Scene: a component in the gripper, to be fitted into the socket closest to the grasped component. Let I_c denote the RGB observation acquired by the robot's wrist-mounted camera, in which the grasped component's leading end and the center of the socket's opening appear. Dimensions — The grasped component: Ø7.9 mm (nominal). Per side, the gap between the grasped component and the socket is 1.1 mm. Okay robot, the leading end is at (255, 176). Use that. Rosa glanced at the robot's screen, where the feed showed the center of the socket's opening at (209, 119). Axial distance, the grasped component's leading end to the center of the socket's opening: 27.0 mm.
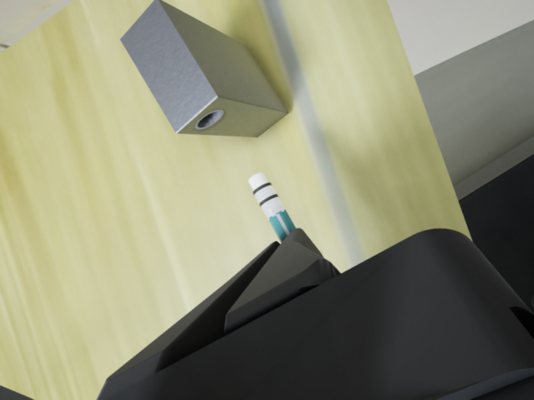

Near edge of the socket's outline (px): (206, 115)
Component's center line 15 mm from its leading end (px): (274, 209)
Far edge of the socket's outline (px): (212, 123)
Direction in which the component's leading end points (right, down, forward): [-0.48, -0.86, 0.18]
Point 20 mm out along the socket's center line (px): (236, 163)
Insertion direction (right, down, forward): [-0.52, -0.85, 0.11]
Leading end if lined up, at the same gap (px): (245, 179)
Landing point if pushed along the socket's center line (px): (219, 117)

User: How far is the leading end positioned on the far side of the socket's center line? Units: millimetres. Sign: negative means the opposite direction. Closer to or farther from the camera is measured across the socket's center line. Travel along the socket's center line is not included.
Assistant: 3.8

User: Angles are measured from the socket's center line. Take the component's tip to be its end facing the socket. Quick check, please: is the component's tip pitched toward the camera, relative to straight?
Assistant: No

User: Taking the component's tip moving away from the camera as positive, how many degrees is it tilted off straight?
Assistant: 4.4°

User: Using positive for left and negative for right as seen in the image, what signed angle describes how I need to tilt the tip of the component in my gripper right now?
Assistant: 2.2°

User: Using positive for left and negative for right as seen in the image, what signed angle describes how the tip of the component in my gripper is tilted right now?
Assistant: -2.2°

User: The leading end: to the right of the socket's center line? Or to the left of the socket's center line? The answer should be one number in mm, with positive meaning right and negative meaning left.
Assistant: 3.7
